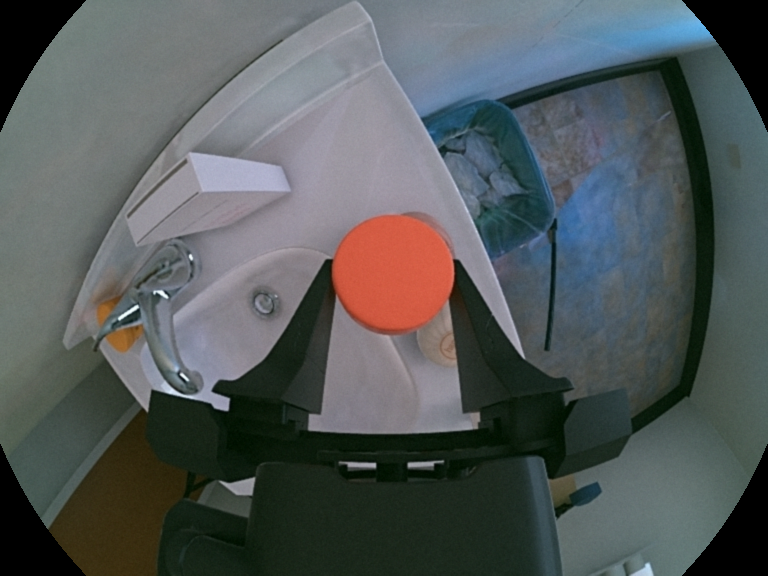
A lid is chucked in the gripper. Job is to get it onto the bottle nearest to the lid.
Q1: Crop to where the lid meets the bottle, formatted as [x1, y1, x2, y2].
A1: [320, 170, 510, 360]
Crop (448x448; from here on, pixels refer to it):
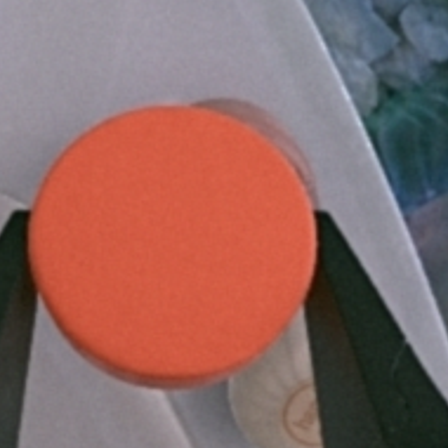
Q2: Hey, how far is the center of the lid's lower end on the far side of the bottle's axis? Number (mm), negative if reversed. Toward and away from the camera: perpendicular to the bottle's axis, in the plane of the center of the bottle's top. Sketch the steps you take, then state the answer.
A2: Leading end at [170, 258], bottle at [226, 226]
Gap along the axis ≈ 28.0 mm
Pushed straight on, it lands at [177, 219]
Its miss has a component of 4.6 px towards the camera
Scale that way ≈ 3.8 px/mm
Offset = 4.6 / 3.8 = 1.2 mm
Answer: -1.2
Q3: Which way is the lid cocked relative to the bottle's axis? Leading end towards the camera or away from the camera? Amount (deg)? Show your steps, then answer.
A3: Leading end at [170, 258]
10 mm back along its center line: [172, 243]
If it were straight, that would be at [167, 276]
The difference has a component of 28.9 px towards the camera
At about 4.72 px/mm, that's 28.9 / 4.72 = 6.1 mm
Its rear end leans asin(6.1 / 10) = 38° that way, so its leading end points away from the camera
Answer: Away, 38 degrees
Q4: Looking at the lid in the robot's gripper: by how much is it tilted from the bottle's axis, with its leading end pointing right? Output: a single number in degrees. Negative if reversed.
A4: -3
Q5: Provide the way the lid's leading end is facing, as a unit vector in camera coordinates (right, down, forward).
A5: [0.00, 0.27, 0.96]
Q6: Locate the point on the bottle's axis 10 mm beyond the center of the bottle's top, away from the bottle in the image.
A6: [227, 239]
